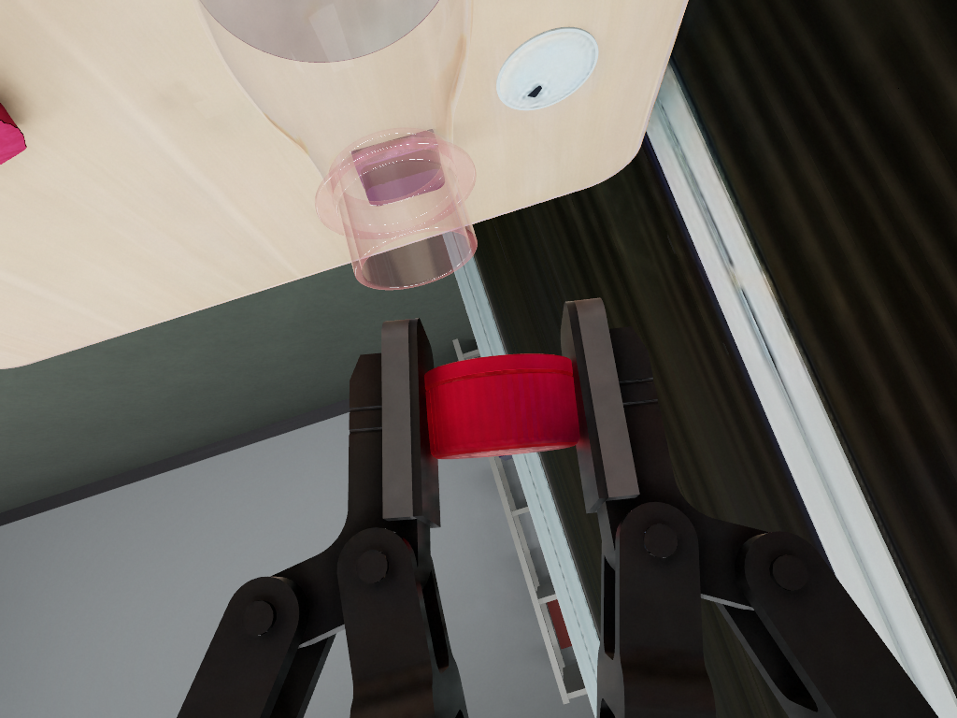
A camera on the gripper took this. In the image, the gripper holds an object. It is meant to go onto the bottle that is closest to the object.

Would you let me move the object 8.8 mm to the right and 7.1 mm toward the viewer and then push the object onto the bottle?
Not yet. That move goes the wrong way. Tilt the object's back end 12 degrees to the right and 3 degrees toward the viewer, pivoting on its leading end. Shift the object 8.8 mm to the left and 7.1 mm toward the viewer. Then slide it straight on.
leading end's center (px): (497, 370)
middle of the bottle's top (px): (417, 261)
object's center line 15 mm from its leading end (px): (505, 446)
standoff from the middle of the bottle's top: 24.0 mm
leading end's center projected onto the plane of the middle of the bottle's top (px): (463, 262)
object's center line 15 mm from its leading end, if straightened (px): (521, 443)
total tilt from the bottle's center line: 12 degrees
